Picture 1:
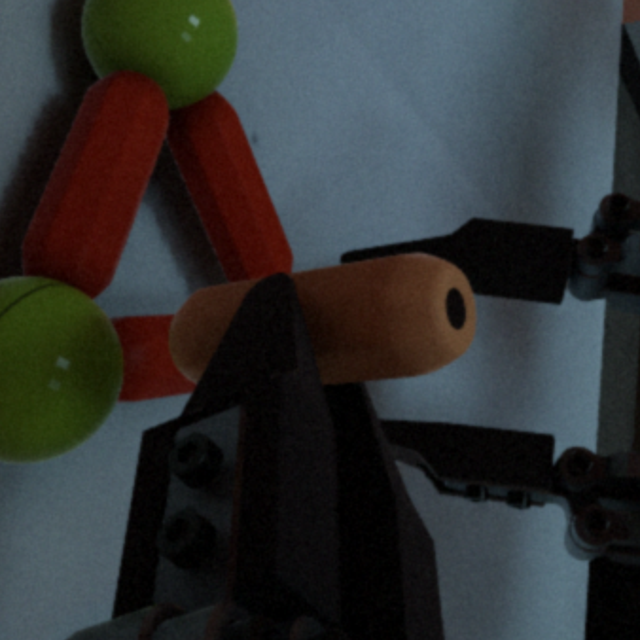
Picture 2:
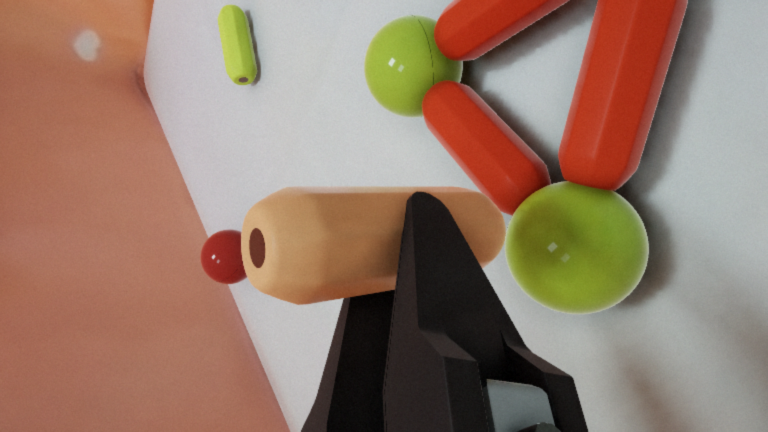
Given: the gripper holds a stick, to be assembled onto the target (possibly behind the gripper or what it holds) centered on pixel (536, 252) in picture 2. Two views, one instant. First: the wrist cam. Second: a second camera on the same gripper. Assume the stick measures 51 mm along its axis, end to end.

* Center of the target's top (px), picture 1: (92, 366)
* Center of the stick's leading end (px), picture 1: (193, 342)
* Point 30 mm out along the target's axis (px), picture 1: (224, 360)
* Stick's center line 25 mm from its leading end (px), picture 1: (311, 327)
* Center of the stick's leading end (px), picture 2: (482, 229)
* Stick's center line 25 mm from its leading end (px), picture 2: (391, 237)
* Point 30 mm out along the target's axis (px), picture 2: (452, 264)
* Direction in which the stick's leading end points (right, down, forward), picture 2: [0.79, -0.04, 0.61]
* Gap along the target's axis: 19 mm
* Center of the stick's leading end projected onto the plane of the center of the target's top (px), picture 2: (531, 225)
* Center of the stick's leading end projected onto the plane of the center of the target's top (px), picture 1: (115, 346)

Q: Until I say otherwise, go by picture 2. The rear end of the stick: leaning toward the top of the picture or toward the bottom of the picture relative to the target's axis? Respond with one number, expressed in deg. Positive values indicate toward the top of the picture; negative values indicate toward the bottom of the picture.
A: 0.0

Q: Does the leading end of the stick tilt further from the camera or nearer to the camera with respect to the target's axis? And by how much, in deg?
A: 3.1° nearer

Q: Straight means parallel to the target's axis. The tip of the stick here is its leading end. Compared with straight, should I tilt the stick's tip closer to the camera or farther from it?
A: Farther from the camera.

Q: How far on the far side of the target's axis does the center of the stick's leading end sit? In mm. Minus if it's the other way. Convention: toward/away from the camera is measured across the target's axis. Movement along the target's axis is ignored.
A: 0
